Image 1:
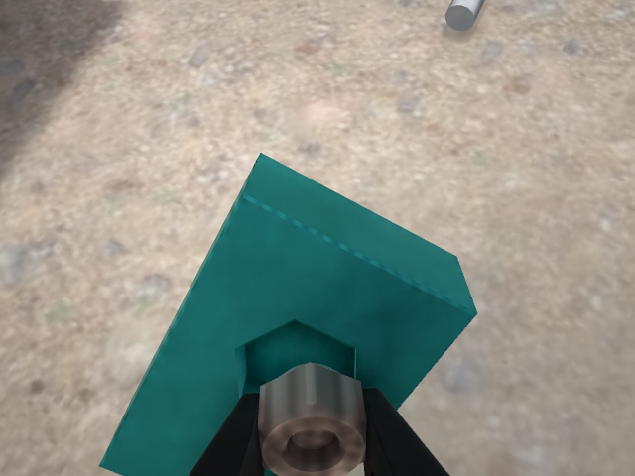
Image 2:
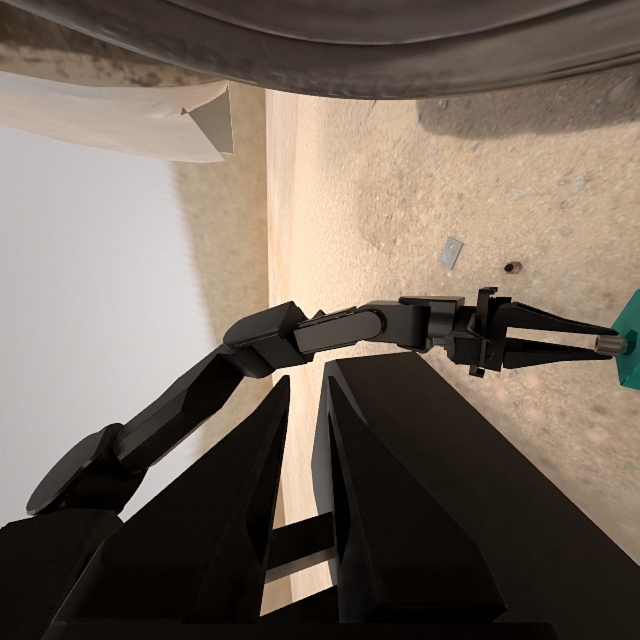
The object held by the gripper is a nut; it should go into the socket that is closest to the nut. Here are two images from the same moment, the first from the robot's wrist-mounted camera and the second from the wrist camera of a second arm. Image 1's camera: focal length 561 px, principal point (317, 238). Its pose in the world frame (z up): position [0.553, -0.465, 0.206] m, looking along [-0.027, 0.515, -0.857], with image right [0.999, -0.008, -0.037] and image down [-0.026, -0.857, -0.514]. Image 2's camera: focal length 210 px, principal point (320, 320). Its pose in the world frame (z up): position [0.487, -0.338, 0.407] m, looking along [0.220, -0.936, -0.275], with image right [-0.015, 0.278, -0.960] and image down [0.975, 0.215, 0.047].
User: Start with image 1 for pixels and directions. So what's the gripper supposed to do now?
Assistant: Swing the nut's rear end 6° left and 4° closer to the camera, pivoting on its leading end. Move the nut 3.1 mm left. Then guide it straight in.
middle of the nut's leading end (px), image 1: (310, 386)
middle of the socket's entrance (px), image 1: (296, 376)
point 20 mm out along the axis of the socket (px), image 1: (286, 455)
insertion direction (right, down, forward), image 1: [0.05, -0.45, 0.89]
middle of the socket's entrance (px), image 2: (628, 343)
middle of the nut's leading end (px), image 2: (625, 346)
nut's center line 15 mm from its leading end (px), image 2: (597, 342)
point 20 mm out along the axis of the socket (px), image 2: (593, 338)
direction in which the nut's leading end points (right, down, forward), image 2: [0.69, 0.12, -0.71]
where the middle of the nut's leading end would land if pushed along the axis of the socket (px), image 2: (626, 346)
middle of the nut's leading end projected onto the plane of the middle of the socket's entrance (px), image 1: (310, 384)
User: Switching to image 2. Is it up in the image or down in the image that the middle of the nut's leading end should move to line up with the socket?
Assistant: up
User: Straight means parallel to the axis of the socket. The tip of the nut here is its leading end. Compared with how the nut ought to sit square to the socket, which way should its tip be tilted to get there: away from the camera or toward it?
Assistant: Away from the camera
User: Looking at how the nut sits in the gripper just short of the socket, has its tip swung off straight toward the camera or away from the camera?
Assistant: Its tip has swung 5° toward the camera.
